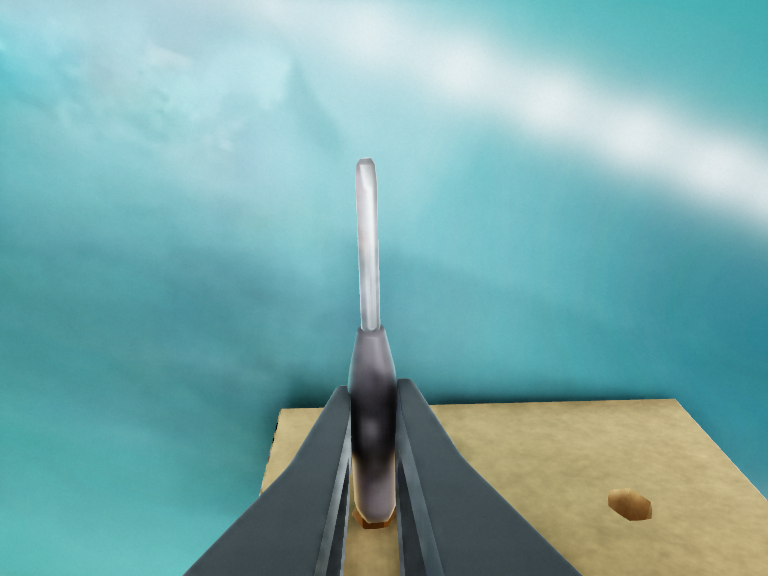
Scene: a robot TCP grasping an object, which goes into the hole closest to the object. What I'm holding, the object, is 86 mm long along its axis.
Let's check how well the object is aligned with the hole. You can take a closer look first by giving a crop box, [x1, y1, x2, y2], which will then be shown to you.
[260, 350, 480, 570]
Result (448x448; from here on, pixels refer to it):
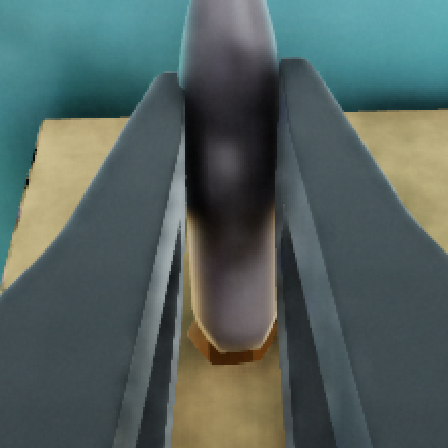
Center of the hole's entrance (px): (232, 329)
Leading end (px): (237, 326)
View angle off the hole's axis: 43 deg

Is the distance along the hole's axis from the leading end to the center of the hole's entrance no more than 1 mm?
Yes
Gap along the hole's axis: 1 mm
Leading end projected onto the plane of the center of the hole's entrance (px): (237, 330)
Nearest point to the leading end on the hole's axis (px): (232, 326)
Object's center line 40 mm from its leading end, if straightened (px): (231, 43)

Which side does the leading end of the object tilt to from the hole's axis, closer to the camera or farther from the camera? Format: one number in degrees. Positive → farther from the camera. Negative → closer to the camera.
+5

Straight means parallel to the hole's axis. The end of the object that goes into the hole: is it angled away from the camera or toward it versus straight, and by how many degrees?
Away from the camera, 5°

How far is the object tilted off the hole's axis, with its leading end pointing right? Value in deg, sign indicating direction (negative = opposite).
0

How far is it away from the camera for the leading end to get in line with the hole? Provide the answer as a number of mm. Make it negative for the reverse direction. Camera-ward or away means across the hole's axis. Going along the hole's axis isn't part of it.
0
